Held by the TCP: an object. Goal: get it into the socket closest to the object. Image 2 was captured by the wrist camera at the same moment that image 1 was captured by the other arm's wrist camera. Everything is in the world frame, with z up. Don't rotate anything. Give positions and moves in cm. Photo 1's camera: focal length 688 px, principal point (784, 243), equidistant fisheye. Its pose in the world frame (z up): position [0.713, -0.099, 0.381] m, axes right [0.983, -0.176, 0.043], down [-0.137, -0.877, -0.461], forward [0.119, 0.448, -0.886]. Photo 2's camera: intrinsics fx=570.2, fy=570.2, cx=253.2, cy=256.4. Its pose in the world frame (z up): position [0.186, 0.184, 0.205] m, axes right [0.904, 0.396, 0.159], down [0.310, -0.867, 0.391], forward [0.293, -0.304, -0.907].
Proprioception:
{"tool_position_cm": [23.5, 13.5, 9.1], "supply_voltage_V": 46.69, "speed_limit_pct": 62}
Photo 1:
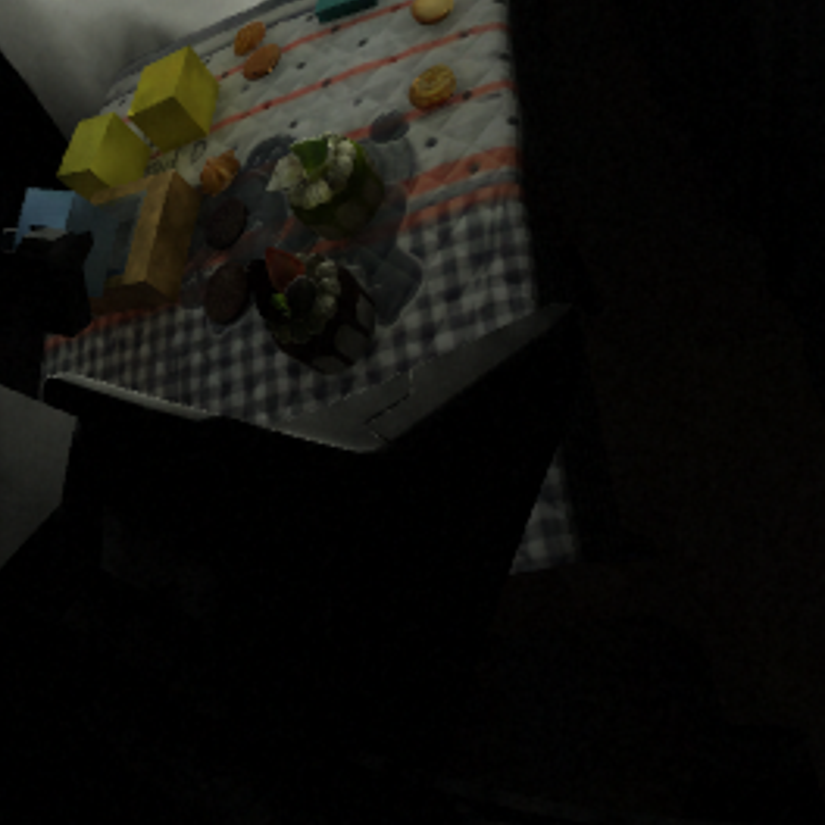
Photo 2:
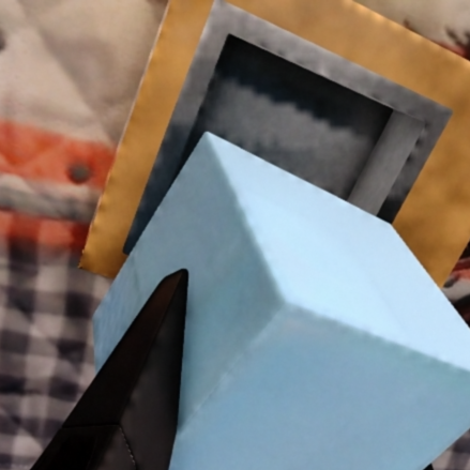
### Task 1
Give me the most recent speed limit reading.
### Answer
62%
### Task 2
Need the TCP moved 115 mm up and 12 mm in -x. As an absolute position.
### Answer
[22.3, 13.5, 20.6]
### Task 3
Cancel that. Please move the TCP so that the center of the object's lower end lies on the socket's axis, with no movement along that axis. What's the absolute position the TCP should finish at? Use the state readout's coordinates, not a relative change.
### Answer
[24.1, 15.9, 9.1]
